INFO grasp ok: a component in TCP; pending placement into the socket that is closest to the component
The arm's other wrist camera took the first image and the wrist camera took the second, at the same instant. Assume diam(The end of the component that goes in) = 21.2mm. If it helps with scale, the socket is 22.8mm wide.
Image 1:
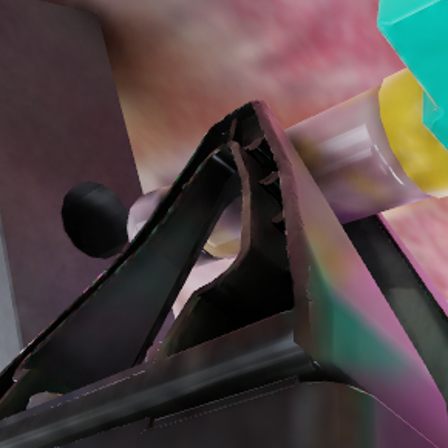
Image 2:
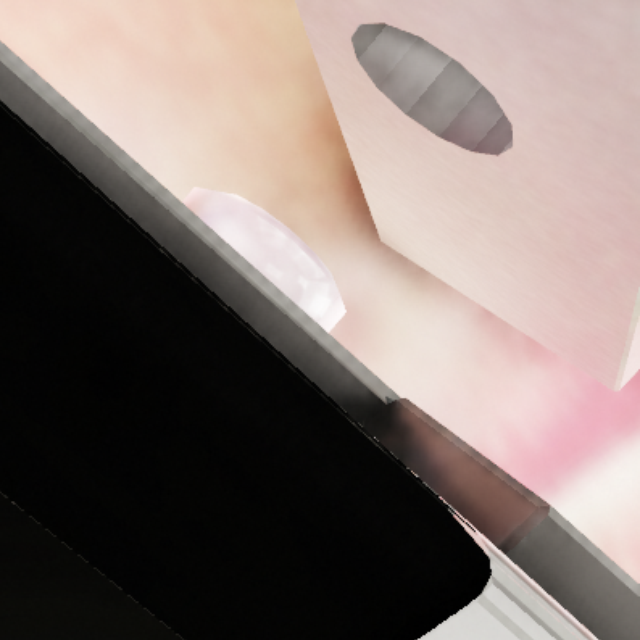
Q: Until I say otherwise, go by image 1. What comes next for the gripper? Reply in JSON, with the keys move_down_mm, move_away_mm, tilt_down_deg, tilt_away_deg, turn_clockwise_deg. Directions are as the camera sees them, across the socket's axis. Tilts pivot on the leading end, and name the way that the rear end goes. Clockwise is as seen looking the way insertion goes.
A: {"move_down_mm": -11.2, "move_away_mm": 6.9, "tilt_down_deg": -3, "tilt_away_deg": 2, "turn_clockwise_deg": 0}
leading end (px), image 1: (158, 235)
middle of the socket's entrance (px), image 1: (96, 219)
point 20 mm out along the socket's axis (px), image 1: (140, 194)
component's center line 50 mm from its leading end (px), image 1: (328, 169)
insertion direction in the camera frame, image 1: [-0.66, 0.41, 0.63]
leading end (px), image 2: (276, 241)
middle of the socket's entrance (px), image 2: (429, 91)
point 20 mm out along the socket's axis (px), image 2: (314, 229)
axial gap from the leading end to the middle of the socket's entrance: 25.9 mm
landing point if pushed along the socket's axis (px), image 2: (442, 41)
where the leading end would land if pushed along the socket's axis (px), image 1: (97, 265)
